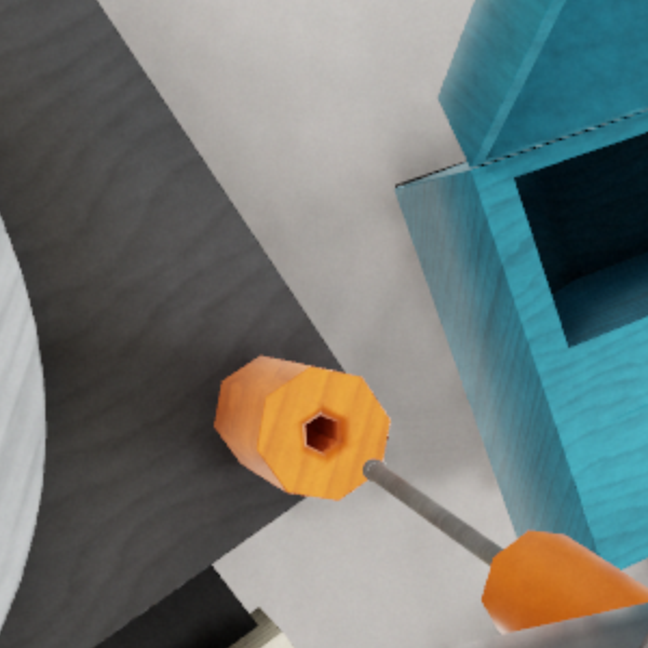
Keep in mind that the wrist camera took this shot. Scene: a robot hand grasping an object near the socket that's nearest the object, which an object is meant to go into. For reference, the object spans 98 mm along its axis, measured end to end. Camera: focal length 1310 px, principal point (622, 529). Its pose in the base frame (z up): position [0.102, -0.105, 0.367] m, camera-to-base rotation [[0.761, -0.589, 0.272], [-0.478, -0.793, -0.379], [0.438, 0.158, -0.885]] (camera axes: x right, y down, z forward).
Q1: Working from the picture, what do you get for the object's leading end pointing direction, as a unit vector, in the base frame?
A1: [-0.03, 0.26, -0.96]
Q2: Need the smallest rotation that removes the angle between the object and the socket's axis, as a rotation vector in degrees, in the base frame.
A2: [-15, -2, 0]
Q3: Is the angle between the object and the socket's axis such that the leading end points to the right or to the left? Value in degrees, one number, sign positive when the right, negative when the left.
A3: -10
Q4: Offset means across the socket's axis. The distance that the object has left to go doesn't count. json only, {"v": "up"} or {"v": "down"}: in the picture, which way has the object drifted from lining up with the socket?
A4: {"v": "down"}
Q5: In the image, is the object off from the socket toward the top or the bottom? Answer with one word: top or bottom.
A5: bottom
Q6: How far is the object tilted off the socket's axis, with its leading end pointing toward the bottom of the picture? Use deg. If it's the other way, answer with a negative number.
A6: -12
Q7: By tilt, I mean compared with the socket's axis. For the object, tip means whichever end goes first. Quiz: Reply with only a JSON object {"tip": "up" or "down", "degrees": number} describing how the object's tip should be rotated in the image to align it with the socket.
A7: {"tip": "down", "degrees": 12}
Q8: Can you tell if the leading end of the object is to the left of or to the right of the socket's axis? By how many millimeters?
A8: 1 mm right
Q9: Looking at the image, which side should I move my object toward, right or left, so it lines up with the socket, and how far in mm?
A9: Left, 1 mm
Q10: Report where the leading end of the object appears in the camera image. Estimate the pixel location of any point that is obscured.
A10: (369, 466)
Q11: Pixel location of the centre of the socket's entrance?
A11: (325, 434)
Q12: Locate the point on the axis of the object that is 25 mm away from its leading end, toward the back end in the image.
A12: (444, 520)
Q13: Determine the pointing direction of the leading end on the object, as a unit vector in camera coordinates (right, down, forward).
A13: [-0.57, -0.34, 0.74]
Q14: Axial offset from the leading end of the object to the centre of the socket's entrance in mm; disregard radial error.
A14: Unclear when looking along the axis: about 6 to 31 mm. A look from the side would help.
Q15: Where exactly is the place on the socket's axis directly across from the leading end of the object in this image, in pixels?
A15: (360, 448)
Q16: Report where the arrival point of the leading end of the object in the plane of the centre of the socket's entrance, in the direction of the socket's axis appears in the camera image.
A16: (333, 450)
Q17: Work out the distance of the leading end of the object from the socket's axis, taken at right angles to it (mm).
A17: 3
